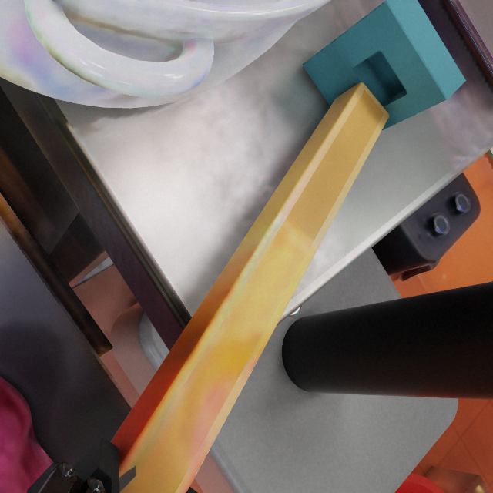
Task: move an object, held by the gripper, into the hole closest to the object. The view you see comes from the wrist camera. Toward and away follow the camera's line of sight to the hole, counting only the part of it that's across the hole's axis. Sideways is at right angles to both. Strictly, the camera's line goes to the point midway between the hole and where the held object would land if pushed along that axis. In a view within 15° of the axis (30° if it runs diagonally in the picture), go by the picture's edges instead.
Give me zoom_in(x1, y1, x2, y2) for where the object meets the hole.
zoom_in(210, 0, 440, 230)
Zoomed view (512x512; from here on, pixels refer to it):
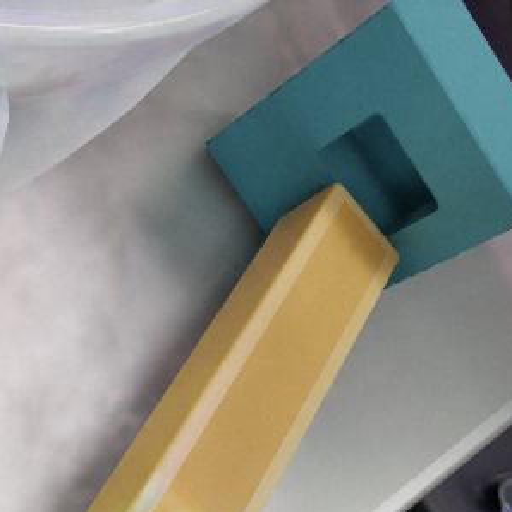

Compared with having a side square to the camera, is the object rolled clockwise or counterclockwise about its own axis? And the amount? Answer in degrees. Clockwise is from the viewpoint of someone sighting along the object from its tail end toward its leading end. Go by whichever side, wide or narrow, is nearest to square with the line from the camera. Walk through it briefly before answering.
Across its leading end, its midline runs from x=309, y=197 to x=371, y=271
Square to the camera, that would run from x=297, y=210 to x=384, y=260
So it's rolled about 24° clockwise
Answer: Clockwise, 24°

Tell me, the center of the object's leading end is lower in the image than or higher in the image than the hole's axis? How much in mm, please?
Lower, 4.3 mm

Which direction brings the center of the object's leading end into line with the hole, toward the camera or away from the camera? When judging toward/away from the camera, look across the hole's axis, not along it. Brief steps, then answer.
Leading end at x=340, y=235, hole at x=377, y=179
Gap along the axis ≈ 3.2 mm
Pushed straight in, it lands at x=347, y=229
Its miss has a component of 54.4 px away from the camera
Scale that way ≈ 3.22 px/mm
Offset = 54.4 / 3.22 = 16.9 mm
Answer: Toward

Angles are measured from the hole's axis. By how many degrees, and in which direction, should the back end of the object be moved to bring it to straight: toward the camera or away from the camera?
6°, away from the camera

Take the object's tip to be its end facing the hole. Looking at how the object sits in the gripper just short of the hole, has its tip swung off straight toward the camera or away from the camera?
Its tip has swung 6° away from the camera.

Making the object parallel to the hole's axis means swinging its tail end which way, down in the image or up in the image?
Up

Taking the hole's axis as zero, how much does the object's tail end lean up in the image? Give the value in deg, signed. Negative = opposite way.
-11
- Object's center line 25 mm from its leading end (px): x=305, y=293
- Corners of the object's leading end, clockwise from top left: x=280, y=216, x=339, y=177, x=403, y=254, x=341, y=288
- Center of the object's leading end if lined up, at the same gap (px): x=370, y=185
